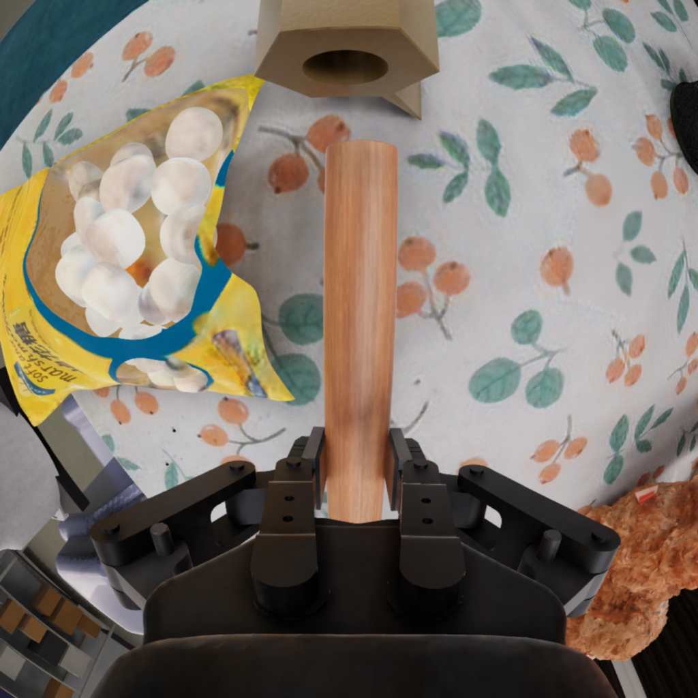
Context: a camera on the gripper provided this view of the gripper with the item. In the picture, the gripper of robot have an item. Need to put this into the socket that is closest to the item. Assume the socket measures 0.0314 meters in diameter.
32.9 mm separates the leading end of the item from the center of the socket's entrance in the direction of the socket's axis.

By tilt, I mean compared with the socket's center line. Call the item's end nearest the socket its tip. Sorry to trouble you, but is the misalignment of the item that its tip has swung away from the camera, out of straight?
Yes
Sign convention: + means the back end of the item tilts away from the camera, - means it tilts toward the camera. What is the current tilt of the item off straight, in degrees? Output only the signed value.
-1.9
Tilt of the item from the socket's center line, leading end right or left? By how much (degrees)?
0.4° right
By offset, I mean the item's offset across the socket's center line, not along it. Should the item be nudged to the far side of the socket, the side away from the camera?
No
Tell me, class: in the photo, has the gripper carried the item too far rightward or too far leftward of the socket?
It has carried it too far rightward.
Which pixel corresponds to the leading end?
(362, 149)
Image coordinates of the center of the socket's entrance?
(345, 68)
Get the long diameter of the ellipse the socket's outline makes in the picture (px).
86
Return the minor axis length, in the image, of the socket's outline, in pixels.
35
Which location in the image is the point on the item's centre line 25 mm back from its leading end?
(361, 215)
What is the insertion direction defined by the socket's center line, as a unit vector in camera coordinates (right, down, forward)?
[0.00, -0.94, -0.34]
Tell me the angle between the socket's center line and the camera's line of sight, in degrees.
63.0
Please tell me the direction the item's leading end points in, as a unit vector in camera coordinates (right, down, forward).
[0.01, -0.95, -0.31]
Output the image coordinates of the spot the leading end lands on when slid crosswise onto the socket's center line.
(345, 147)
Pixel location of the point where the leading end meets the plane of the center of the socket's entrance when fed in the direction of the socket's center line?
(362, 71)
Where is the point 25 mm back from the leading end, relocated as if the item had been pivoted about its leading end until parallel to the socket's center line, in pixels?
(362, 215)
